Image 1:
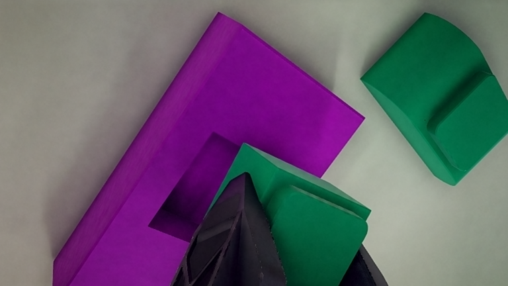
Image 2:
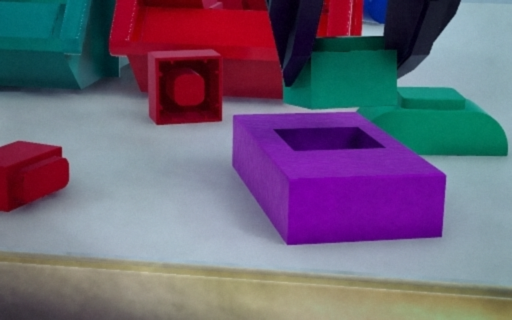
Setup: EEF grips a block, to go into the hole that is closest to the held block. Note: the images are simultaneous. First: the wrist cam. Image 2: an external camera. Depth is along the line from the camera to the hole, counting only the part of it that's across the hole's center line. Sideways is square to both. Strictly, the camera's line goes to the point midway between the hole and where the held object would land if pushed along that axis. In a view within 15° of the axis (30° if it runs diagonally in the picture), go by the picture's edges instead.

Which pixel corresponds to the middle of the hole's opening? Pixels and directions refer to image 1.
(225, 201)
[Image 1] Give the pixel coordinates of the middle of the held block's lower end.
(262, 214)
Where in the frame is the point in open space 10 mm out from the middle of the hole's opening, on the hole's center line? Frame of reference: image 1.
(237, 220)
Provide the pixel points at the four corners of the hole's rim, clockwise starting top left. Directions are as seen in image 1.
(213, 131), (297, 178), (236, 260), (147, 226)
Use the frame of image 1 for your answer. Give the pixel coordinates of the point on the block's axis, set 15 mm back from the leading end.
(289, 241)
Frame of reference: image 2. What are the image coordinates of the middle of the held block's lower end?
(338, 104)
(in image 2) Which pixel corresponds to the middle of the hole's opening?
(327, 138)
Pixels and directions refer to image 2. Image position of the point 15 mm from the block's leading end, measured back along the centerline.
(337, 61)
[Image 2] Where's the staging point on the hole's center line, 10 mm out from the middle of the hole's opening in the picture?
(328, 109)
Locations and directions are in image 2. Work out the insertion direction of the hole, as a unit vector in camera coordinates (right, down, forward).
[-0.02, 0.97, 0.26]
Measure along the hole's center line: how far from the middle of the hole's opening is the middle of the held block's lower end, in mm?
11 mm
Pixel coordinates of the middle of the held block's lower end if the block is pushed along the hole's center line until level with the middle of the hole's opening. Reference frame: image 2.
(337, 134)
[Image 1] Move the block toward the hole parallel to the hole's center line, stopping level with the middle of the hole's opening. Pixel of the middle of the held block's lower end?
(248, 194)
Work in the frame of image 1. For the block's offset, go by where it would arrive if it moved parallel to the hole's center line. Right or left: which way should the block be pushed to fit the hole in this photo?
It should be pushed to the left.
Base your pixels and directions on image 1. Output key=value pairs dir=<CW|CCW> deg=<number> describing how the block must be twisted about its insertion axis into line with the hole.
dir=CW deg=4
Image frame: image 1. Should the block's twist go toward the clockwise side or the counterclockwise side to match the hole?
clockwise
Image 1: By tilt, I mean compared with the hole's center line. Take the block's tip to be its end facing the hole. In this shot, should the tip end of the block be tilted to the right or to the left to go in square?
It should be tilted to the right.
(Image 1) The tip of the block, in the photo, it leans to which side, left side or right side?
left
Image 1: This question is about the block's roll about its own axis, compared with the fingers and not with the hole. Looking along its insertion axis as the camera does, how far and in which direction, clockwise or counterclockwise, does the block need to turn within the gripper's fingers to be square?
It needs to turn 5° clockwise in the fingers.
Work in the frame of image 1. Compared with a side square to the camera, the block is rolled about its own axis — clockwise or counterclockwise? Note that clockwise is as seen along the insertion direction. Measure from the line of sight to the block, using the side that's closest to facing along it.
counterclockwise
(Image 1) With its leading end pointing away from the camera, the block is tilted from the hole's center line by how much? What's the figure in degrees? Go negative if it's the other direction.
4
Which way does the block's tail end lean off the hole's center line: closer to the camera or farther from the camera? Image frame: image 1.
closer
